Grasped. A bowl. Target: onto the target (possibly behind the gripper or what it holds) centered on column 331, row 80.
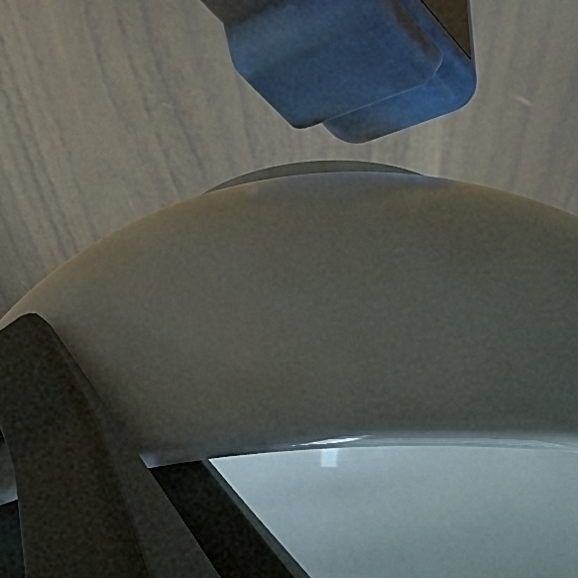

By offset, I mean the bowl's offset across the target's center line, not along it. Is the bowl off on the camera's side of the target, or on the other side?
the other side
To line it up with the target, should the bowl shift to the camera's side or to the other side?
the camera's side
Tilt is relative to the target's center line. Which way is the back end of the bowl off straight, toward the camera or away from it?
Away from the camera, by 3.7°.
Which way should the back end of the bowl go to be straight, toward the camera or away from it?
Toward the camera, by 3.7°.
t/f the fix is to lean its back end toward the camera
true
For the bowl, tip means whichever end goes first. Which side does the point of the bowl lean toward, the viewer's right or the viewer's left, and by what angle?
The viewer's left, 6.6°
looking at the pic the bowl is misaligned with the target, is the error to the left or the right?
to the left
